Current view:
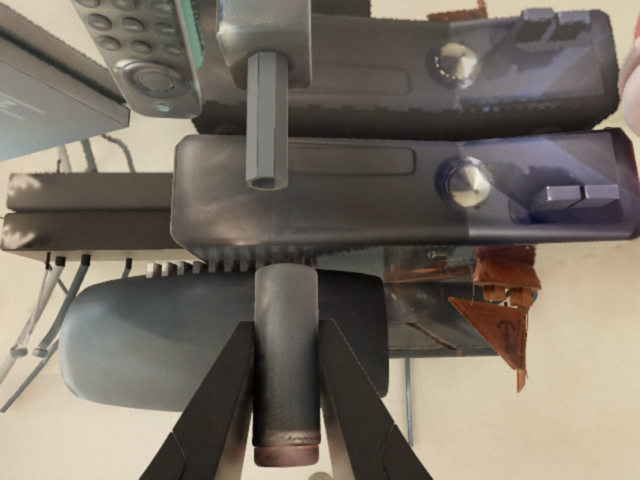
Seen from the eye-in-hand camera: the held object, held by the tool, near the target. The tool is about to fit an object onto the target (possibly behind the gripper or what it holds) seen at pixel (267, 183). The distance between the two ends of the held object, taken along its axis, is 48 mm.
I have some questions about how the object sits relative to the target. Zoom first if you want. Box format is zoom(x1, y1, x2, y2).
zoom(90, 110, 460, 480)
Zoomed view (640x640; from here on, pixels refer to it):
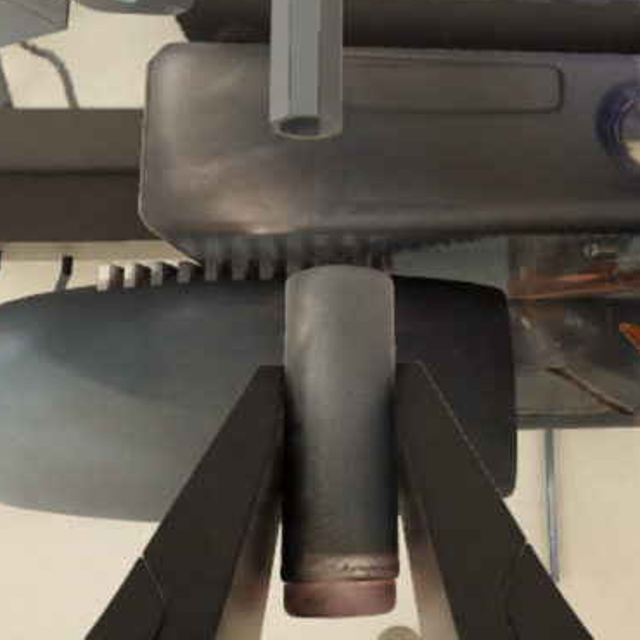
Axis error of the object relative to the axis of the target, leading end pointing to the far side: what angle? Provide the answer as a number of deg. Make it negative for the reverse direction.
+13
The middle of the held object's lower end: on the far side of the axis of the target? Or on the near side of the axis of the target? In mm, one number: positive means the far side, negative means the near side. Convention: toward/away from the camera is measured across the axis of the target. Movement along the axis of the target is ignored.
-2.8
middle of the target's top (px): [306, 127]
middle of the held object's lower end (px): [339, 284]
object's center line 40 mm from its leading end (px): [340, 556]
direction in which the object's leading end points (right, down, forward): [-0.03, -0.91, 0.42]
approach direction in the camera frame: [-0.02, -0.98, 0.21]
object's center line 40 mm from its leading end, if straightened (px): [340, 550]
